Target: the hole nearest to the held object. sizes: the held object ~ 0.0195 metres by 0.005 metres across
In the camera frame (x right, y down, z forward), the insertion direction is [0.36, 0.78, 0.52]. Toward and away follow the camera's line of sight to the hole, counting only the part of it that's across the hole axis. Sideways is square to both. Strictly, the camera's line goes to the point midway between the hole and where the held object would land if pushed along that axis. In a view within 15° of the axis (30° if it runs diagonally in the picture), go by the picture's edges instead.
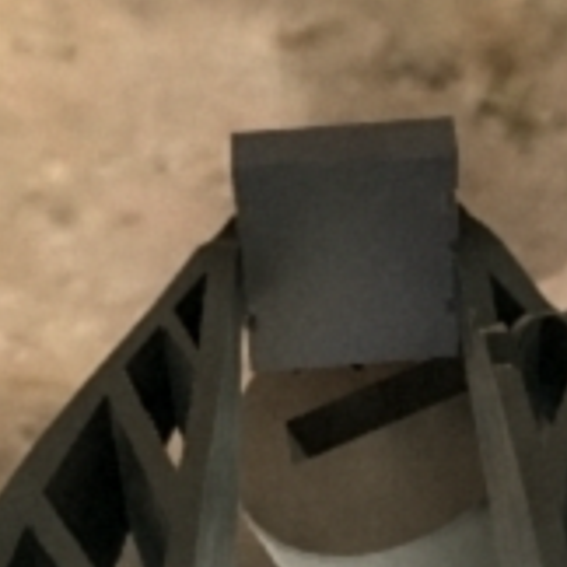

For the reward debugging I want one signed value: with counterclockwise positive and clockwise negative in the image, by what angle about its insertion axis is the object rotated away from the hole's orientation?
-6°
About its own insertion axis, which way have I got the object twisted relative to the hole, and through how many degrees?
Clockwise, through 6 degrees.
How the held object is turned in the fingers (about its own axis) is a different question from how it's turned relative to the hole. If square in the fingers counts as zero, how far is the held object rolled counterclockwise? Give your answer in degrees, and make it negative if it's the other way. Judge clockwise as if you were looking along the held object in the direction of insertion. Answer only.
+1
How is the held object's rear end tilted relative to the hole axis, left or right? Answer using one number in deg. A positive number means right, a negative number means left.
+18
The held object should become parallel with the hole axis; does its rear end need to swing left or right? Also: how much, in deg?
left, 18°
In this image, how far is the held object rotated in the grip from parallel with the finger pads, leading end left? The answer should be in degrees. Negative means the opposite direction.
0
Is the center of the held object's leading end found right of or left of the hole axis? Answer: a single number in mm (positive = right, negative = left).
-0.9
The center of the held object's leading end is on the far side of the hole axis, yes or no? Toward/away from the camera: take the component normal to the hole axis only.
yes
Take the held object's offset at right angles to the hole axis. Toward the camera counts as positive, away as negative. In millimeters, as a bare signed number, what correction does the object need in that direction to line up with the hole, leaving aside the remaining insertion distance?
2.9
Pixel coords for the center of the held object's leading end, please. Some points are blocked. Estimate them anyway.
(353, 367)
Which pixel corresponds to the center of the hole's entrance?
(384, 402)
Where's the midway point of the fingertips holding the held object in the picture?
(347, 228)
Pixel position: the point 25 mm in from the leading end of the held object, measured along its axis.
(343, 170)
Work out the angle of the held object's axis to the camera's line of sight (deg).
42°
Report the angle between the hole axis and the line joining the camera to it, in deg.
44°
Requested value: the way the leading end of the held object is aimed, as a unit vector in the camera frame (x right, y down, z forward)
[0.02, 0.84, 0.54]
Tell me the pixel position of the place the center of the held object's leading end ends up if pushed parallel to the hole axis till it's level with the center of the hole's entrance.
(365, 388)
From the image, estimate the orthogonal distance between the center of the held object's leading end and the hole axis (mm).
3.0 mm
